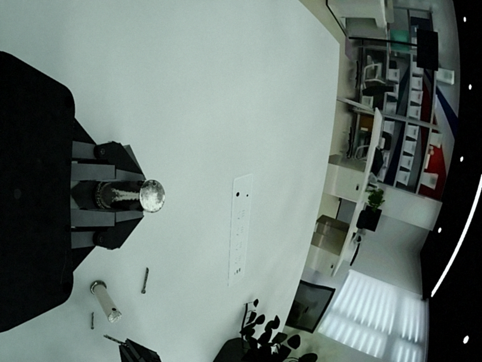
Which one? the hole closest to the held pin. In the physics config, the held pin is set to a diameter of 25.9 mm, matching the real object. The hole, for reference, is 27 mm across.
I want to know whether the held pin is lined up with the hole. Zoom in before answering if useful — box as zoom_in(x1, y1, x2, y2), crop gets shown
zoom_in(80, 150, 190, 260)
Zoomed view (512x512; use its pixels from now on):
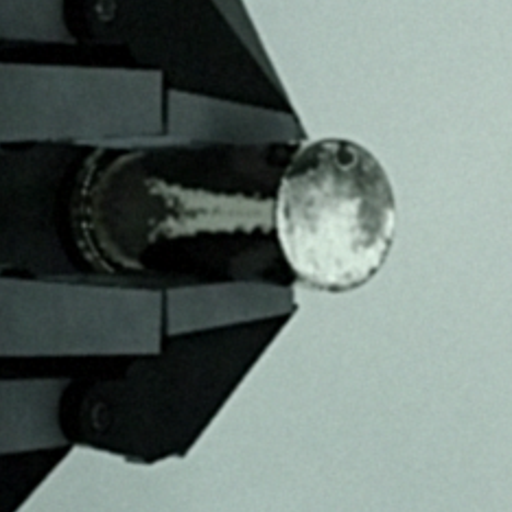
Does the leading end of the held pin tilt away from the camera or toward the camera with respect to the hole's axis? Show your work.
If it were straight, the held pin would be seen about 28° from end-on
It's seen about 25° from end-on
Its back end leans 28 - 25 = 3° toward the camera, so its leading end points away from the camera
So: away
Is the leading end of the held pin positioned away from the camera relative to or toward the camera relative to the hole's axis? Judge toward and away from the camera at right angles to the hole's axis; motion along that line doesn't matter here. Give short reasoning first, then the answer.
Leading end at (130,209), hole at (121,210)
Gap along the axis ≈ 1.6 mm
Pushed straight in, it lands at (126,209)
Its miss has a component of 4.6 px away from the camera
Scale that way ≈ 4.74 px/mm
Offset = 4.6 / 4.74 = 1.0 mm
So: away
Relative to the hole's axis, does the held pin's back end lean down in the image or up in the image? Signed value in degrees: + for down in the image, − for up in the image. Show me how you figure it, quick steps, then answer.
Leading end at (130,209)
50 mm back along its center line: (277,214)
If it were straight, that would be at (294,235)
The difference has a component of 18.2 px up in the image
At about 7.2 px/mm, that's 18.2 / 7.2 = 2.5 mm
Its back end leans asin(2.5 / 50) = 3° that way, so its leading end points down in the image
So: -3
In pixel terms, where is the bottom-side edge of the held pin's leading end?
(122,283)
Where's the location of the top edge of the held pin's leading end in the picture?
(139,137)
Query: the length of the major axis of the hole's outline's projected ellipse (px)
154
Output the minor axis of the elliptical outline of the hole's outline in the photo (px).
127
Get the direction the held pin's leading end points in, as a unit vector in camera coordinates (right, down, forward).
[-0.86, 0.04, 0.51]
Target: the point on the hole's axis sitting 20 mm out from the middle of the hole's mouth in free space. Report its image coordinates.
(176,219)
